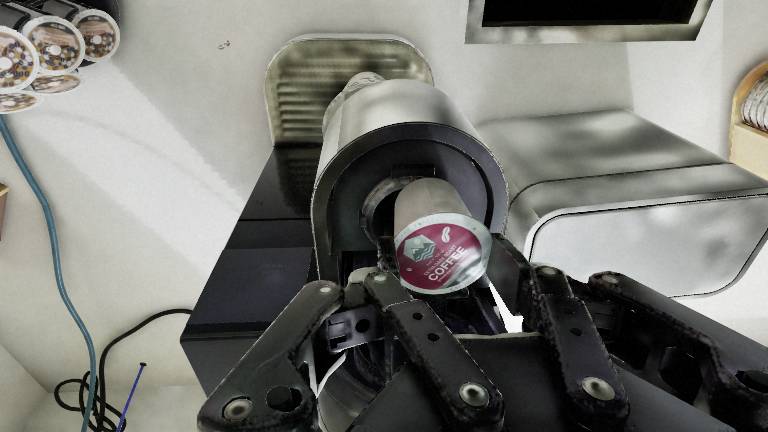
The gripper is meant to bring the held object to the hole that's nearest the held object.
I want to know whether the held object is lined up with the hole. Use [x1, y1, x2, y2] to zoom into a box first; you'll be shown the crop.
[320, 90, 530, 300]
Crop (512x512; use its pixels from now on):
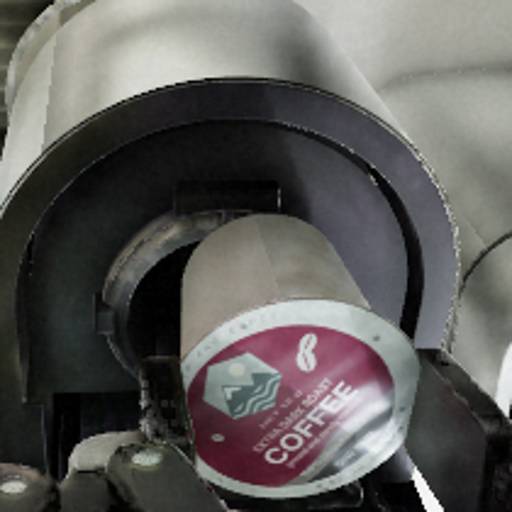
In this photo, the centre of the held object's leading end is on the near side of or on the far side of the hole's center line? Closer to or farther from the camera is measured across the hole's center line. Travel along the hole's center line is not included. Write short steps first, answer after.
Leading end at (260, 282), hole at (222, 319)
Gap along the axis ≈ 1.1 mm
Pushed straight in, it lands at (259, 279)
Its miss has a component of 29.8 px to the near side
Scale that way ≈ 3.44 px/mm
Offset = 29.8 / 3.44 = 8.7 mm
So: Near side
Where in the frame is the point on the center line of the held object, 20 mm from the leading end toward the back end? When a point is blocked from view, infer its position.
(274, 332)
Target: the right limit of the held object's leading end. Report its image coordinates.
(339, 263)
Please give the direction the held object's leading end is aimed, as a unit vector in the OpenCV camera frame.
[-0.05, -0.56, 0.83]
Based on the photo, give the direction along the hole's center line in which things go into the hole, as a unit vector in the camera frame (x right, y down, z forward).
[-0.06, -0.56, 0.83]
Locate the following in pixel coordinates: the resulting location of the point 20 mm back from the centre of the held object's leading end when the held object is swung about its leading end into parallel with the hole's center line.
(275, 332)
